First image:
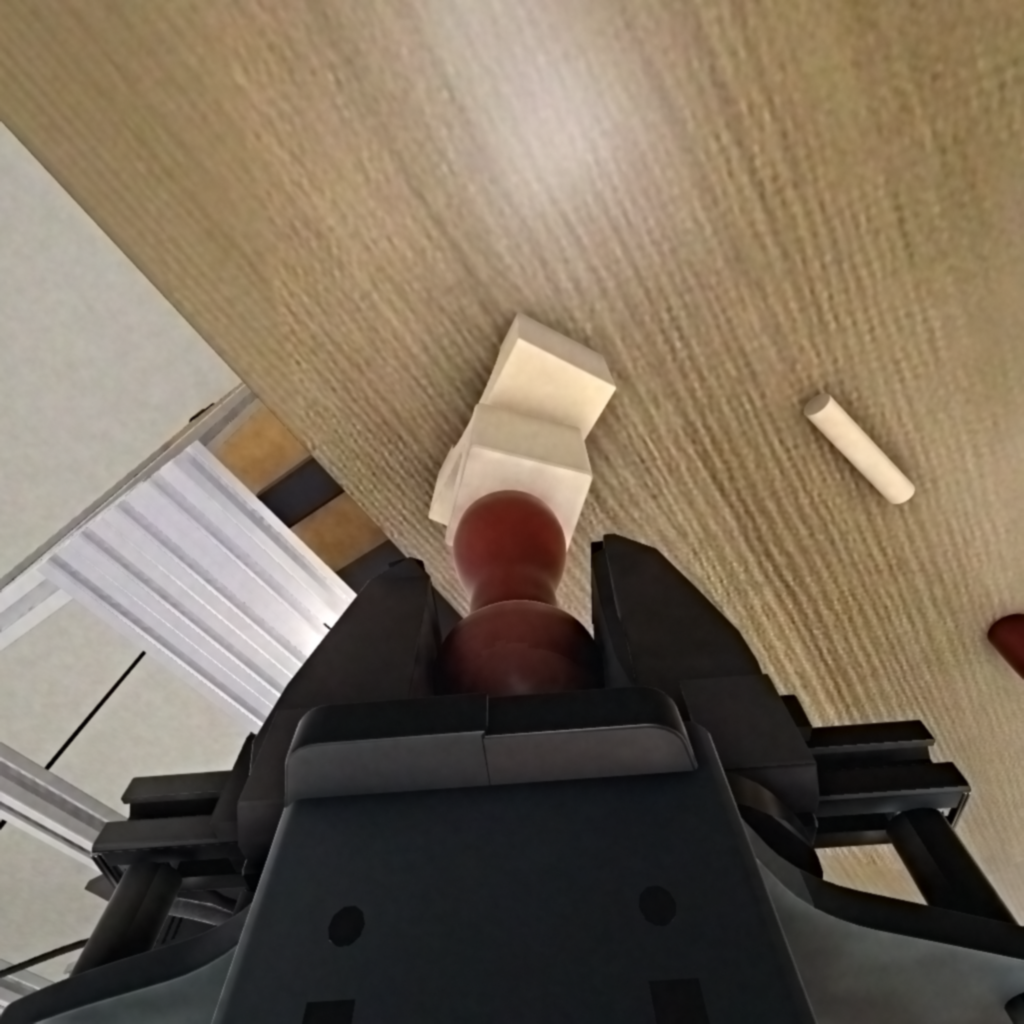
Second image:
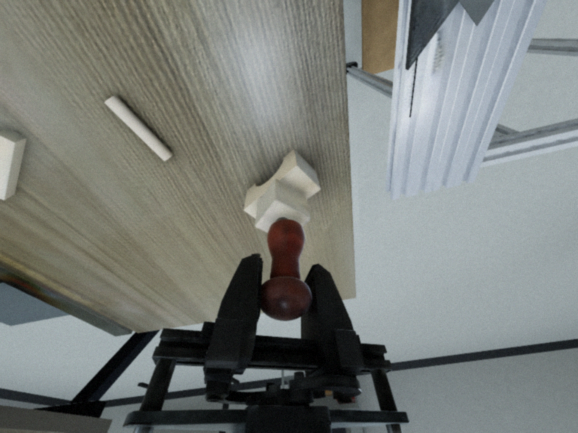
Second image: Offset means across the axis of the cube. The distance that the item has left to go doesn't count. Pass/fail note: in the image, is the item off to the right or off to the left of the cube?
Off to the right

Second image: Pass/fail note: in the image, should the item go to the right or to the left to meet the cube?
To the left

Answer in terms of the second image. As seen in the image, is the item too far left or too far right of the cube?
Too far right

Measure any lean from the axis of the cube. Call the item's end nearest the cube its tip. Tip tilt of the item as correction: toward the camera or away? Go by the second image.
As correction, the tip should be tilted 2° away from the camera.

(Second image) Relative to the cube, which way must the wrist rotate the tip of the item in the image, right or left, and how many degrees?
Left, 4 degrees
